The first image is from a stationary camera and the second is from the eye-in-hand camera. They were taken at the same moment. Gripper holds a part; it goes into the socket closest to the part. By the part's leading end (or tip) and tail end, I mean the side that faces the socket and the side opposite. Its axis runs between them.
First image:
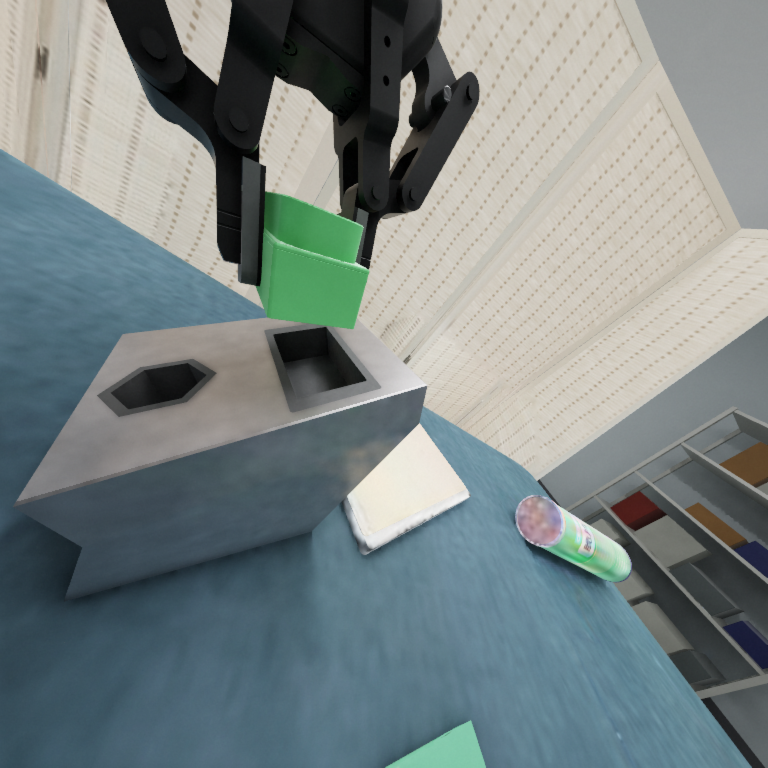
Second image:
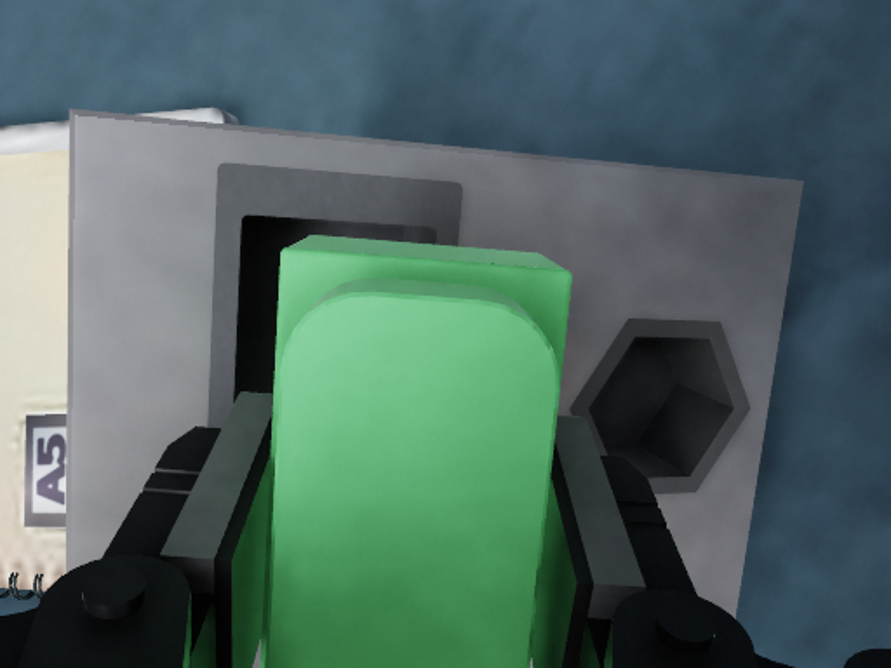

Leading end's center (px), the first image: [295, 296]
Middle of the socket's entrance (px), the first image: [314, 354]
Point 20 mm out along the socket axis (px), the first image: [310, 319]
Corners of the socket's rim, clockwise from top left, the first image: [272, 334], [326, 326], [367, 380], [296, 398]
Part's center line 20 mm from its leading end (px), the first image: [302, 248]
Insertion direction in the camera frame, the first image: [-0.07, 0.80, 0.60]
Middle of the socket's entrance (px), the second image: [331, 409]
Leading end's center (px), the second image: [408, 470]
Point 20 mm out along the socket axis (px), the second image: [355, 445]
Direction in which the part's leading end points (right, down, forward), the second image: [-0.03, -0.18, 0.98]
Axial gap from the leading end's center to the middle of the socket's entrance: 31.5 mm
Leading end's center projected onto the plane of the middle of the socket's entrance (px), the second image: [360, 409]
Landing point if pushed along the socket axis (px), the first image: [304, 356]

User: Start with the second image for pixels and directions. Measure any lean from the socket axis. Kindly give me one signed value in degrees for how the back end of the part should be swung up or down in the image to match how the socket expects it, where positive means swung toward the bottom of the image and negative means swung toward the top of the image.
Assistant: +2°

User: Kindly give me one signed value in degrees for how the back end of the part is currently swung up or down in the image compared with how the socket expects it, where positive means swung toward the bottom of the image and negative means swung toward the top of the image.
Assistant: -2°

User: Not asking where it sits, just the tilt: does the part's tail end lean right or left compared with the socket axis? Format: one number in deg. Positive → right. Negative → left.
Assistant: -16

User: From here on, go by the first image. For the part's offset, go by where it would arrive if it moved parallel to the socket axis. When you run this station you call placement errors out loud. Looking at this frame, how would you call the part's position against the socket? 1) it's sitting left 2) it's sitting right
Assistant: 1
